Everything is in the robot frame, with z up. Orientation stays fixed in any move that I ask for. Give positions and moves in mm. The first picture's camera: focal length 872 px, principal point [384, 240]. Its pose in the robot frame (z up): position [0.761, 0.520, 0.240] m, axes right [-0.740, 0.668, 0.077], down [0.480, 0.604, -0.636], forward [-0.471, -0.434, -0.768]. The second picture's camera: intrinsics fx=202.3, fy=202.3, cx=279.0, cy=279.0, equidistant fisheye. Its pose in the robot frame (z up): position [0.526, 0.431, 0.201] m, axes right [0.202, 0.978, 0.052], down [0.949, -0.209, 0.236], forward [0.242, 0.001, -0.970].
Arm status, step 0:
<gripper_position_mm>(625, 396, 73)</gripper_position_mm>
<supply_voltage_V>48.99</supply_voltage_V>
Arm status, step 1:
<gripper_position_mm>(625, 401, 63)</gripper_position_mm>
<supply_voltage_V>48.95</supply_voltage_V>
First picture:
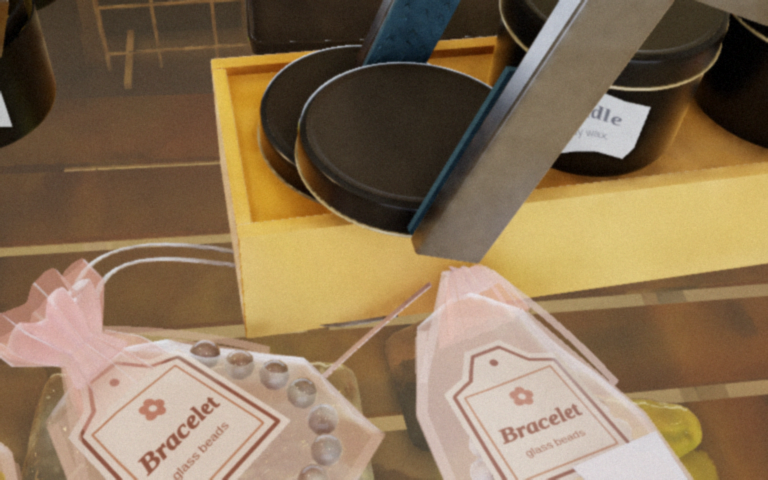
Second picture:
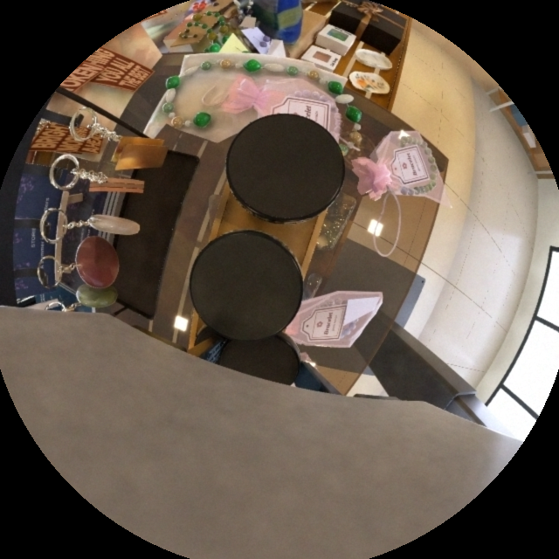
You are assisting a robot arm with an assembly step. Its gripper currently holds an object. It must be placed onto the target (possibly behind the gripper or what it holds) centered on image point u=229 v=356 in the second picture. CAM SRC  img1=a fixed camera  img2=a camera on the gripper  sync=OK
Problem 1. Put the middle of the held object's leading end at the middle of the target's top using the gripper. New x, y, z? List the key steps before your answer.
Now at (625, 401, 63)
Move by (-6, -26, -4)
x: 625 - 6 = 619
y: 401 - 26 = 375
z: 63 - 4 = 59
So: (619, 375, 59)

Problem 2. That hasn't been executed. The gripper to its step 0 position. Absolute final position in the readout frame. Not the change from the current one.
(625, 396, 73)

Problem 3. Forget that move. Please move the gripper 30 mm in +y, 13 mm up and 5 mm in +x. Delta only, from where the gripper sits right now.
(5, 30, 13)
